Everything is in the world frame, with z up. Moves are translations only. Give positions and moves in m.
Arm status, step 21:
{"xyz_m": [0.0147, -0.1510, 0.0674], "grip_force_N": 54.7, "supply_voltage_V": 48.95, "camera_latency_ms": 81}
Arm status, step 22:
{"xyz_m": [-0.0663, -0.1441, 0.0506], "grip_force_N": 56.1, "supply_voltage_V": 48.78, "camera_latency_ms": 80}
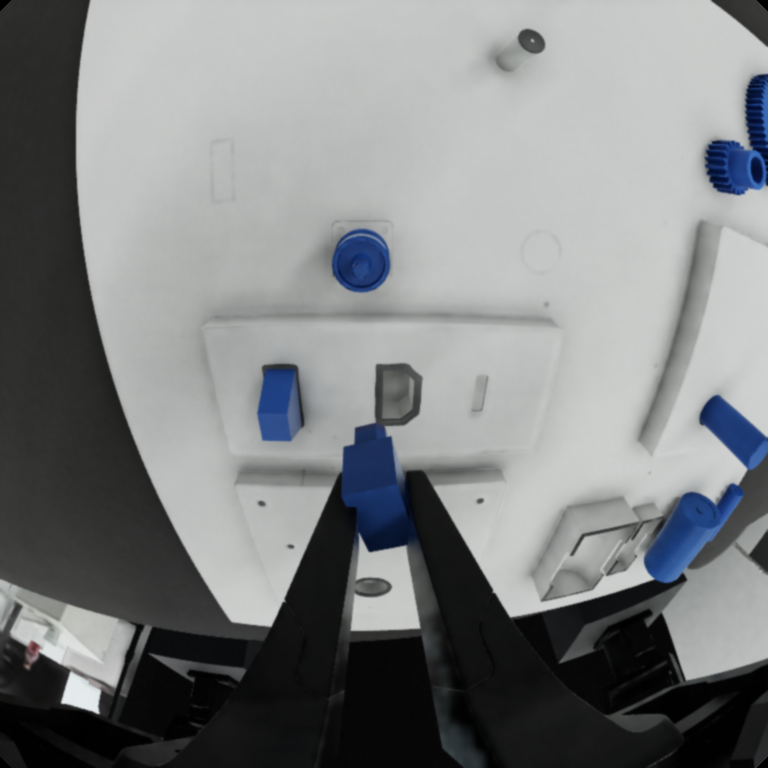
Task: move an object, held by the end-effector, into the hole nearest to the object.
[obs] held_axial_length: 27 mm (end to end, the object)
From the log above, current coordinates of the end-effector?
[-0.0663, -0.1441, 0.0506]
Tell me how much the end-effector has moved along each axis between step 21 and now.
[-0.0810, 0.0069, -0.0168]
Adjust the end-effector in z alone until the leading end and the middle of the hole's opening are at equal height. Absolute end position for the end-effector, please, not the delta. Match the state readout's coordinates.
[-0.0663, -0.1441, 0.0287]
